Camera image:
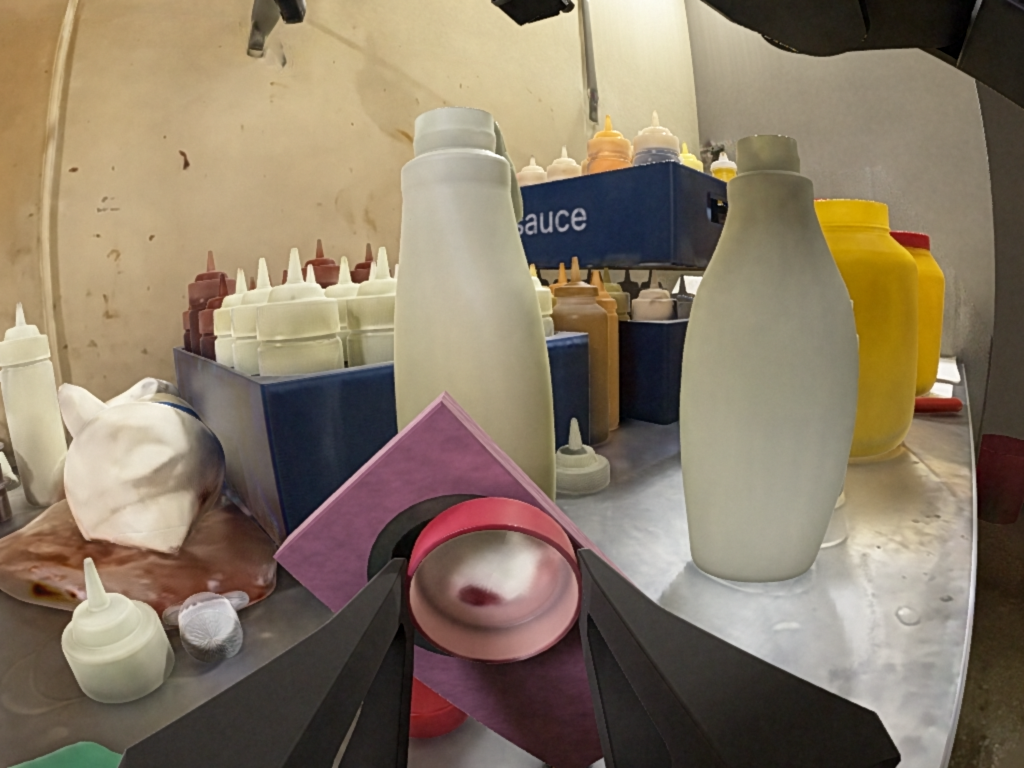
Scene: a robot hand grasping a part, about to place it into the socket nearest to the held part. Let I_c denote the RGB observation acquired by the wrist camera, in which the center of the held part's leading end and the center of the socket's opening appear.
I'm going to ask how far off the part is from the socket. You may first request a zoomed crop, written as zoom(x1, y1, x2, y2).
zoom(300, 350, 680, 730)
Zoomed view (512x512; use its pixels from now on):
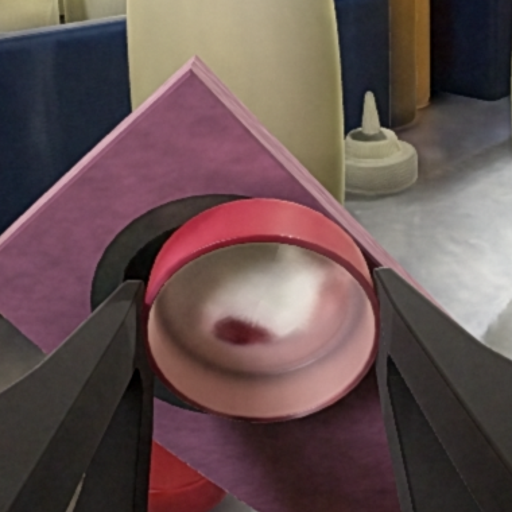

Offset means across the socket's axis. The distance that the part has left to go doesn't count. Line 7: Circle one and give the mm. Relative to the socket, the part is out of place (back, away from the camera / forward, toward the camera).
Forward, toward the camera, 8 mm

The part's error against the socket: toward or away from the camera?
Toward

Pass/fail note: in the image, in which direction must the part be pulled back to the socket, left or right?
Left

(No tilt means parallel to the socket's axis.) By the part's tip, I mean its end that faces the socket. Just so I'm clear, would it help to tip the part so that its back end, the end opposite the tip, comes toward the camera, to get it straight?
Yes

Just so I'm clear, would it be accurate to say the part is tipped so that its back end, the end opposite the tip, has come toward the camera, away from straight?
No
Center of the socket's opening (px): (223, 315)
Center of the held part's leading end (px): (259, 289)
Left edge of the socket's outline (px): (115, 309)
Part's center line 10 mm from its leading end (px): (261, 323)
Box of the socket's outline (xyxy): [116, 219, 331, 397]
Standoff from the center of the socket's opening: 3 mm
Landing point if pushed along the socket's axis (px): (259, 279)
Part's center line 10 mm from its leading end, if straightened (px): (260, 320)
